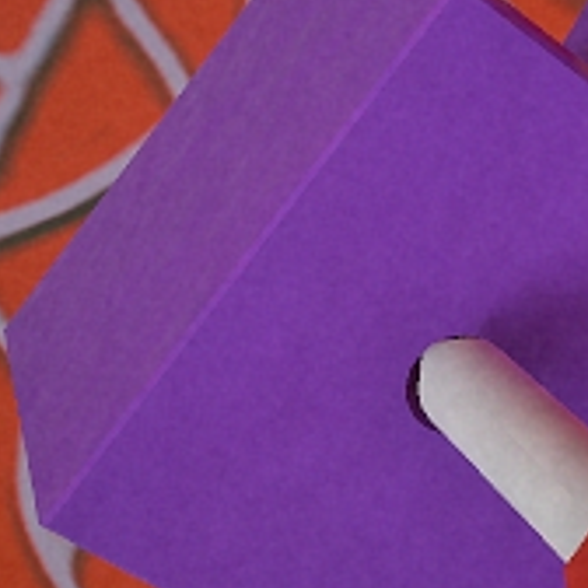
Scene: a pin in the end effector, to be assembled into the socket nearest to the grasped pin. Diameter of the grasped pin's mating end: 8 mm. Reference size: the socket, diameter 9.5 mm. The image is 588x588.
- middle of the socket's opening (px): [458, 385]
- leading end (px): [441, 361]
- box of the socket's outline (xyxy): [405, 335, 510, 434]
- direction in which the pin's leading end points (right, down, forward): [-0.37, -0.31, 0.87]
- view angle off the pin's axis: 27.2°
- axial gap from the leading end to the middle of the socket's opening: 5.1 mm
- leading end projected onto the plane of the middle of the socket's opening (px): [426, 337]
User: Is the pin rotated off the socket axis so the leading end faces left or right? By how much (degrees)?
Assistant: left, 4.5°
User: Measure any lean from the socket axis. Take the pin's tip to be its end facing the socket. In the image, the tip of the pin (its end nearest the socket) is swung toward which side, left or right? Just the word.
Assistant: left
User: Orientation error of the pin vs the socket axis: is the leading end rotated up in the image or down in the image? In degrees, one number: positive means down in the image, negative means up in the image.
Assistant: 4.1
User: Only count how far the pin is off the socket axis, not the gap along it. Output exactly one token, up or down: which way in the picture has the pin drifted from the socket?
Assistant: up
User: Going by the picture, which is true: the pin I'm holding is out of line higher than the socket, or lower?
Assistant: higher
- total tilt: 6.1°
